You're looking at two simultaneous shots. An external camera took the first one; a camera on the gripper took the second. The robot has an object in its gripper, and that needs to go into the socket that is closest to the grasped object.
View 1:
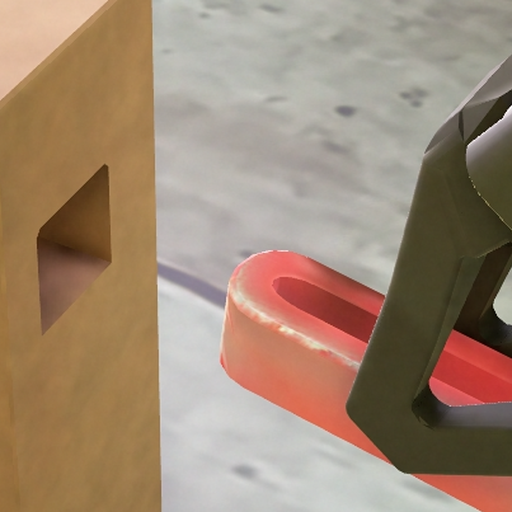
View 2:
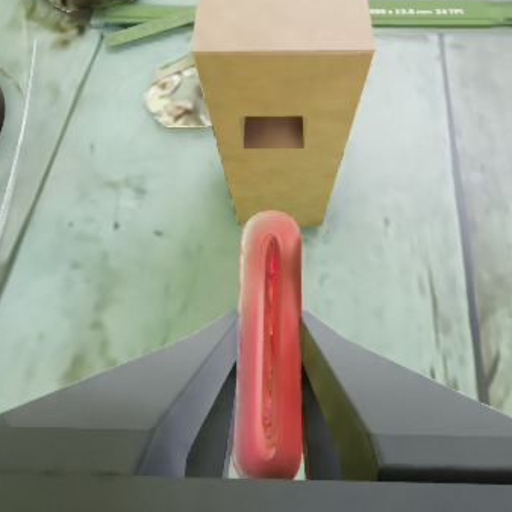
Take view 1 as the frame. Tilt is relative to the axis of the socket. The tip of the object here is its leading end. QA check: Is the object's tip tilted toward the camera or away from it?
The tip is tilted 5° toward the camera.
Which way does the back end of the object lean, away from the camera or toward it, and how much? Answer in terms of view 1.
Away from the camera, 5 degrees.
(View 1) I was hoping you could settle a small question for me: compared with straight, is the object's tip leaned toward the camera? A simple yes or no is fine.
Yes
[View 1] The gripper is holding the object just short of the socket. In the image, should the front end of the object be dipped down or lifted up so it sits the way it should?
down
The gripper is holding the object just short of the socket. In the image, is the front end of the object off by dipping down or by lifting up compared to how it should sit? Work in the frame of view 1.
up
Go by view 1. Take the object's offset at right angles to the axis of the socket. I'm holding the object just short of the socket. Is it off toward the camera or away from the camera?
It's off toward the camera.
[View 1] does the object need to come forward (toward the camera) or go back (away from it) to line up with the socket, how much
back, 1.2 mm
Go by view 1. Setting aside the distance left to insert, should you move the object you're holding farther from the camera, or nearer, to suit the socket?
Farther
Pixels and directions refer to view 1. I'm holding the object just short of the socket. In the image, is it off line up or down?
up
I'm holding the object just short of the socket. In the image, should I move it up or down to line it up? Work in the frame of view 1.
down
